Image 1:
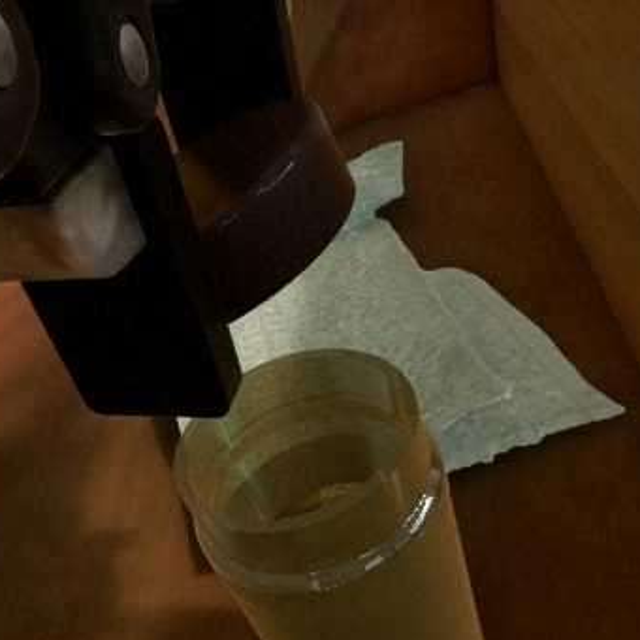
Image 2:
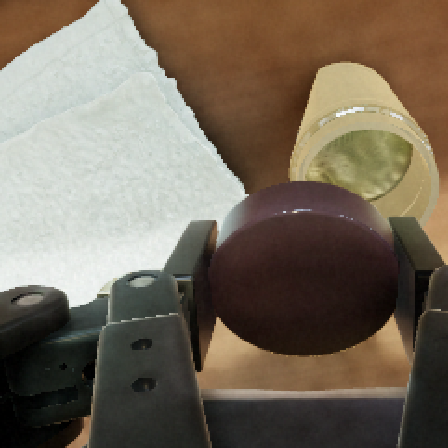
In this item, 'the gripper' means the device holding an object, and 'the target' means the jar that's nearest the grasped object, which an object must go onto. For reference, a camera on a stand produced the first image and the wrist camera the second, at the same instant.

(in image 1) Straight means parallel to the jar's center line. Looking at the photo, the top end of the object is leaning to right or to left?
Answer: left
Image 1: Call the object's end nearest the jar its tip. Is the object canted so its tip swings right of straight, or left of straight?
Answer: Right
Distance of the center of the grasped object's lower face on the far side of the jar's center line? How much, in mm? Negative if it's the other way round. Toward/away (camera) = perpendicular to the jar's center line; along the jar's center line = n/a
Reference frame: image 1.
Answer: 19
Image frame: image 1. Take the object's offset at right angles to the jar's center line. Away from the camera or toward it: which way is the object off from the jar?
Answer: away
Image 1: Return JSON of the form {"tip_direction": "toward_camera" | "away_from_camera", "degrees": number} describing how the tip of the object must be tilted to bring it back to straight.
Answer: {"tip_direction": "away_from_camera", "degrees": 5}
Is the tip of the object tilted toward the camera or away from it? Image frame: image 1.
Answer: toward
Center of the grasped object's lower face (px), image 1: (223, 257)
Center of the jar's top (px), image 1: (289, 429)
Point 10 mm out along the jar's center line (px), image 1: (269, 379)
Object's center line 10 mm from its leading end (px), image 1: (188, 200)
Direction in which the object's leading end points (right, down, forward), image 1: [0.50, 0.66, 0.56]
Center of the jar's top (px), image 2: (366, 190)
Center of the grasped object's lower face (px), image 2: (303, 257)
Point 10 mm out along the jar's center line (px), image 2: (370, 205)
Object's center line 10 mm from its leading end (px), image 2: (303, 285)
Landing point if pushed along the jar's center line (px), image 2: (303, 222)
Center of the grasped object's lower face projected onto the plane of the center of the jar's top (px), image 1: (265, 360)
